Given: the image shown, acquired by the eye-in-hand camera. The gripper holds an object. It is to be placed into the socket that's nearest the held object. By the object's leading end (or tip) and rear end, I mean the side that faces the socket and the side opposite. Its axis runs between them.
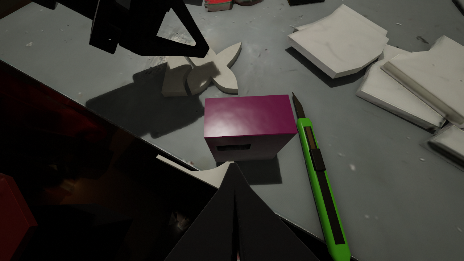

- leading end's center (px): [233, 158]
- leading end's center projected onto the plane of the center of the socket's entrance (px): [233, 151]

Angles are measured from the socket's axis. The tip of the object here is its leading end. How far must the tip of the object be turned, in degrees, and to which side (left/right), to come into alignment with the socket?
27 degrees, left

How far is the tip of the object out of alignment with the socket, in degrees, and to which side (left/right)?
27 degrees, right
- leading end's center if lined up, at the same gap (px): [234, 155]

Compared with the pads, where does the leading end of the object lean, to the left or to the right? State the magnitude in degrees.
Can't tell exactly from this view: somewhere between 14° right and 72° right. A closer look or another angle would help.
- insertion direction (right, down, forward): [-0.05, -0.91, 0.41]
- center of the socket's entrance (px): [233, 147]

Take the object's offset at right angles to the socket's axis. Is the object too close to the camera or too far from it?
Too far

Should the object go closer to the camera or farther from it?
Closer
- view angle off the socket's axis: 72°
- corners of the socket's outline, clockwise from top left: [216, 146], [251, 144], [249, 149], [217, 151]
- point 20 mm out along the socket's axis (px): [235, 174]
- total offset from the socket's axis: 9 mm
